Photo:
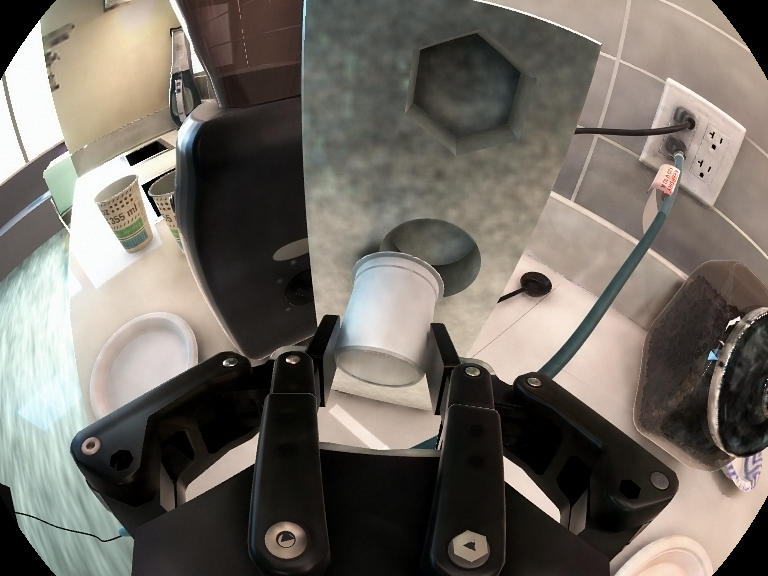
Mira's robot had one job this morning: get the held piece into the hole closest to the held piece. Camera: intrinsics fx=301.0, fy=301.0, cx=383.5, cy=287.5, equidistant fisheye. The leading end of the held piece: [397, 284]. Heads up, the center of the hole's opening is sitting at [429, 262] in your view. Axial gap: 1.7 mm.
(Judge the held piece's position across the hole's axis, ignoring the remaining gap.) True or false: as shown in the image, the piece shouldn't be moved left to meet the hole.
True
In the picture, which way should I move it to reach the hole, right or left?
right
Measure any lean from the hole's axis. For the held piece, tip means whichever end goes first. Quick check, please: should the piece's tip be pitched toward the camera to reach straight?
No
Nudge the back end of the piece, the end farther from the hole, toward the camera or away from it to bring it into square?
Toward the camera
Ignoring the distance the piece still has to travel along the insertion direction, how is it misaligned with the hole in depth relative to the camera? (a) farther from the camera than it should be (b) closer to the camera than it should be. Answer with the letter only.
a
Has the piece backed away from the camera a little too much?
Yes
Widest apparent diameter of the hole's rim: 102 px
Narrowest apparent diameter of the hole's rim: 79 px
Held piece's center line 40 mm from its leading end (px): [379, 358]
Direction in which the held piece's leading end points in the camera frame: [0.20, -0.77, 0.61]
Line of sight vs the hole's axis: 40°
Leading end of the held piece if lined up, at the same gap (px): [429, 264]
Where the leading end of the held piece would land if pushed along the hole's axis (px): [397, 281]
